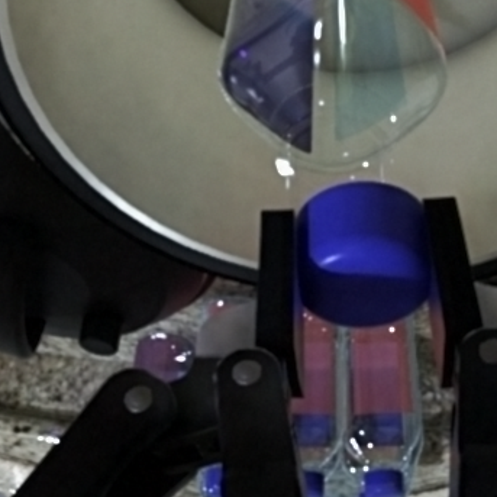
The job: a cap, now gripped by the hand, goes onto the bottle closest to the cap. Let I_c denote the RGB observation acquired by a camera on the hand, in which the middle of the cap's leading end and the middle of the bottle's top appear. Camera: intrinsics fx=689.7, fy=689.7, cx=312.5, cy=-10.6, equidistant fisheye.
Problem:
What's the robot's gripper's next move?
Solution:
Swing the cap's back end 6 deg to the far side, pivoting on its leading end. Move the cap 6.0 mm left and 7.7 mm to the far side. Then push it straight on.
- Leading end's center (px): (362, 228)
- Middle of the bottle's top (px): (335, 196)
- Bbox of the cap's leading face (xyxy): [294, 180, 429, 270]
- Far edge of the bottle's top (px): (337, 226)
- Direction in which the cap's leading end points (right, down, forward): [0.02, -0.46, 0.89]
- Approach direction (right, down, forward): [0.01, -0.54, 0.84]
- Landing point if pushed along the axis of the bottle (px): (359, 175)
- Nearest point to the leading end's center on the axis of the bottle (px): (337, 248)
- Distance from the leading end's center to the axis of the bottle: 9.8 mm
